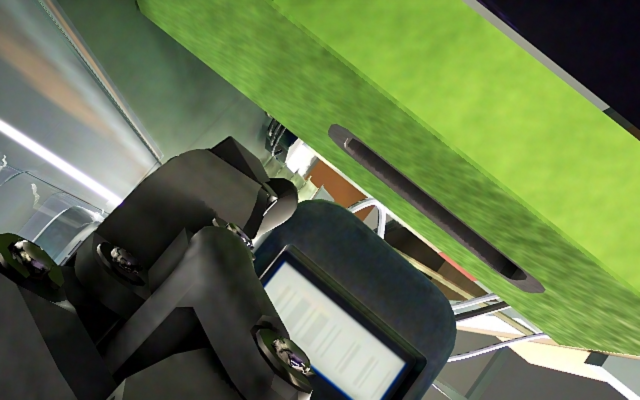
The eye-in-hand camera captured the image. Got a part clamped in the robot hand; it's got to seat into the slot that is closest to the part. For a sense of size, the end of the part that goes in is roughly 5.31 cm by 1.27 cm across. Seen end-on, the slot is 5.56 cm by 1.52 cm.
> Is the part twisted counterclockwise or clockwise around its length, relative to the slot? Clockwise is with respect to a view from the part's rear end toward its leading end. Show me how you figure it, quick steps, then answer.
Across its leading end, its midline runs from (330, 197) to (449, 300)
Matched to the slot, that would run from (328, 199) to (453, 300)
So it's rolled about 8° clockwise
Answer: Clockwise
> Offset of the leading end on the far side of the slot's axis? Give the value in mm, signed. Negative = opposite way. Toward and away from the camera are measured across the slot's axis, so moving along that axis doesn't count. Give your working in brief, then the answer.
Leading end at (391, 249), slot at (433, 210)
Gap along the axis ≈ 14.7 mm
Pushed straight in, it lands at (426, 203)
Its miss has a component of 1.9 px closer to the camera
Scale that way ≈ 1.07 px/mm
Offset = 1.9 / 1.07 = 1.8 mm
Answer: -1.8
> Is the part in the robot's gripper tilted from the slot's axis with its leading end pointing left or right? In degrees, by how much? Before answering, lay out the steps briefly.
Leading end at (391, 249)
30 mm back along its center line: (315, 349)
If it were straight, that would be at (315, 349)
The difference has a component of 0.6 px right
At about 4.32 px/mm, that's 0.6 / 4.32 = 0.1 mm
Its rear end leans asin(0.1 / 30) = 0° that way
Answer: 0 degrees
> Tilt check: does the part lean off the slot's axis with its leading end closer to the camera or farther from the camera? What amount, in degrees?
Farther, 5 degrees
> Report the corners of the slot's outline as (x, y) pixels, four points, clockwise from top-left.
(350, 133), (533, 279), (509, 281), (341, 147)
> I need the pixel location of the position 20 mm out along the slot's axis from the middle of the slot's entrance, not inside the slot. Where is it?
(385, 273)
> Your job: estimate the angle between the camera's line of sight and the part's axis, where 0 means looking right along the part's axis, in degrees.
75 degrees
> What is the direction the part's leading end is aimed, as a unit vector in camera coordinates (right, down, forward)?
[0.61, -0.75, 0.26]
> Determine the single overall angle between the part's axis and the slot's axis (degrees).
5 degrees
